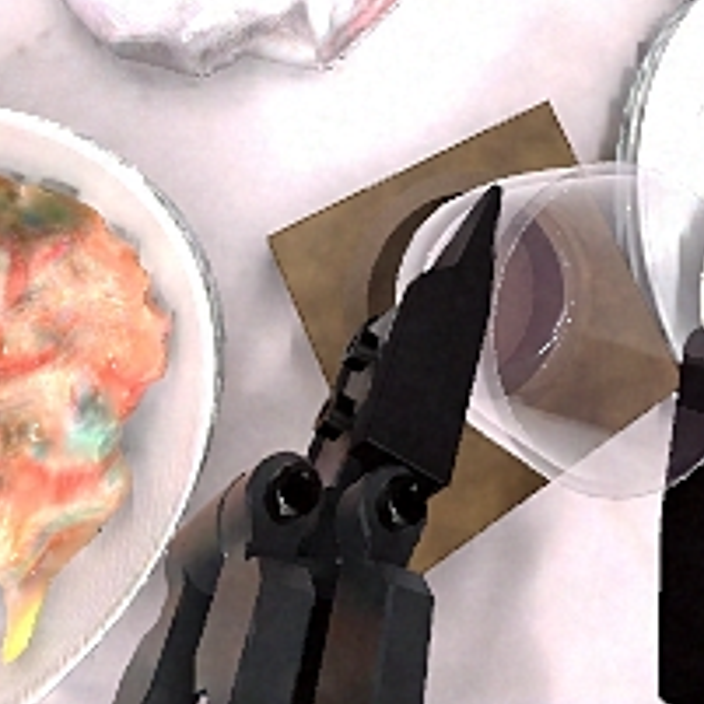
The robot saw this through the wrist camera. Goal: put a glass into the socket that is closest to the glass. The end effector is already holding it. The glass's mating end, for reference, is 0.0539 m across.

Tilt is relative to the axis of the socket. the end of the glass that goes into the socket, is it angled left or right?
left
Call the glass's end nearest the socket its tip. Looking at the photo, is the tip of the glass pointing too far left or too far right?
It's pointing too far left.
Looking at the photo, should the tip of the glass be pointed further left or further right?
It should be pointed further right.
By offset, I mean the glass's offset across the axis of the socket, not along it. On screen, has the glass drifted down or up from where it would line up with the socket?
Up
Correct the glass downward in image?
Yes
